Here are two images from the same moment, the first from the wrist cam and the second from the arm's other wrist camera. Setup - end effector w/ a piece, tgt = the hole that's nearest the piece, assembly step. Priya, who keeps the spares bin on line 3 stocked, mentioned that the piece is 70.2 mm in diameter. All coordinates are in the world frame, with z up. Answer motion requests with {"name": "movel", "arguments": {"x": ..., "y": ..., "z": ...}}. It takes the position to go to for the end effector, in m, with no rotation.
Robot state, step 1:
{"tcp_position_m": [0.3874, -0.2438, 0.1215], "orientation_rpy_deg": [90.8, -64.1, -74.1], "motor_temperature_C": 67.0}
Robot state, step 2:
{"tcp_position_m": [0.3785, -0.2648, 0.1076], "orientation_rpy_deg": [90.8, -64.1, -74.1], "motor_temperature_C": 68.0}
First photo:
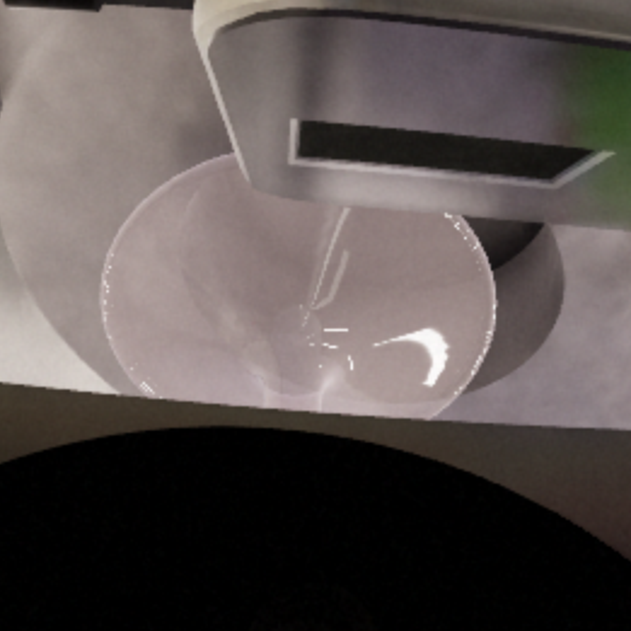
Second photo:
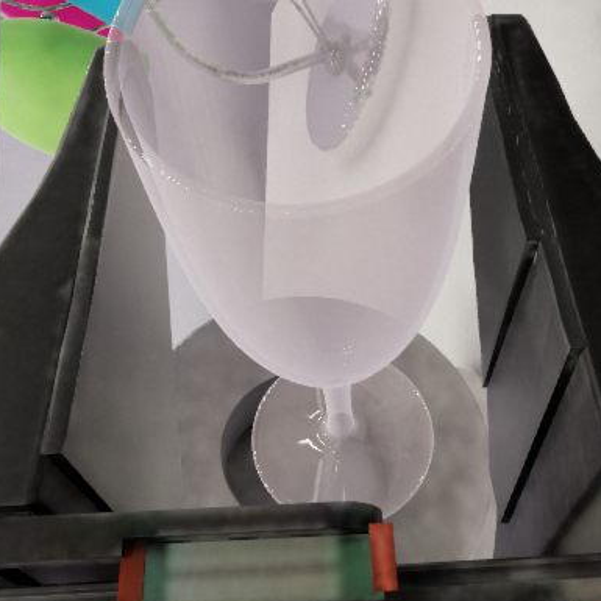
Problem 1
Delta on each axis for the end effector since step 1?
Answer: [-0.0089, -0.0210, -0.0139]
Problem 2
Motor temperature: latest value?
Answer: 68.0 C
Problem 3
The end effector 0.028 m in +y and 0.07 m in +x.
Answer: {"name": "movel", "arguments": {"x": 0.4485, "y": -0.2368, "z": 0.1076}}
